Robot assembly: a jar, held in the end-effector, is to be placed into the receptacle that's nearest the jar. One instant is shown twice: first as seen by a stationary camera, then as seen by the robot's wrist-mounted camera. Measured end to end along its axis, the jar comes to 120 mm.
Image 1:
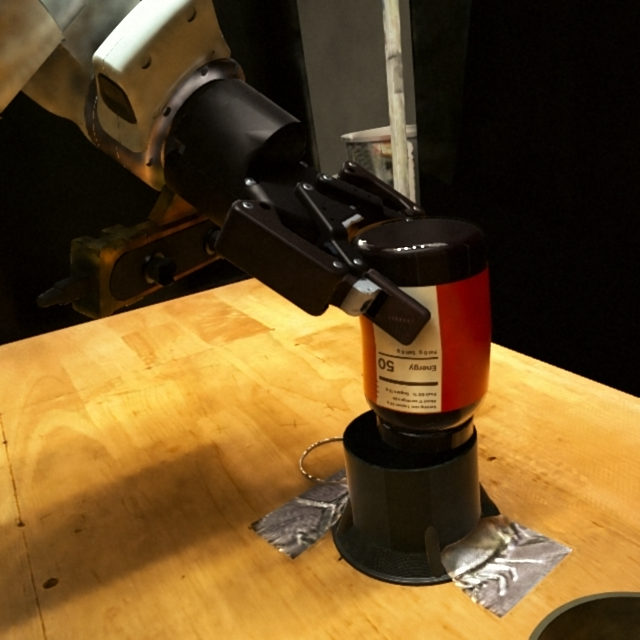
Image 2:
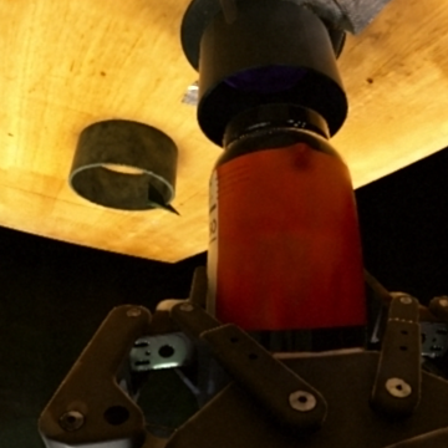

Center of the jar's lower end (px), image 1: [424, 426]
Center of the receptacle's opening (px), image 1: [408, 432]
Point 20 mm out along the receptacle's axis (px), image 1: [406, 403]
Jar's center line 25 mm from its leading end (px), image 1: [422, 389]
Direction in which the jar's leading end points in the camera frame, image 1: [0.10, 0.93, 0.35]
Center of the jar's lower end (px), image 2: [275, 135]
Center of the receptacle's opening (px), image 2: [273, 119]
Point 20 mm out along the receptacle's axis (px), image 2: [276, 151]
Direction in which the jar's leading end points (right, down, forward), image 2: [0.02, -0.91, 0.41]
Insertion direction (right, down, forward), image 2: [0.02, -0.90, 0.43]
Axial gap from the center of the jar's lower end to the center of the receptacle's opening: 0.0039 m
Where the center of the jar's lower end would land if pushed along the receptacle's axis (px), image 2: [275, 130]
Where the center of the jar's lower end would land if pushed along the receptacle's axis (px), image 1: [425, 432]

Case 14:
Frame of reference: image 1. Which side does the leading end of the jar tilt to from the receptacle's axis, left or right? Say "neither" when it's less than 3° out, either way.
neither

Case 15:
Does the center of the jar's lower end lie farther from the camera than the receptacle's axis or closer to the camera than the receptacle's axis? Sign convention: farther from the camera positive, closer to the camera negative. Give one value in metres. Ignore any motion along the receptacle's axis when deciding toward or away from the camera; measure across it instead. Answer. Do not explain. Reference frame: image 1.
-0.0008
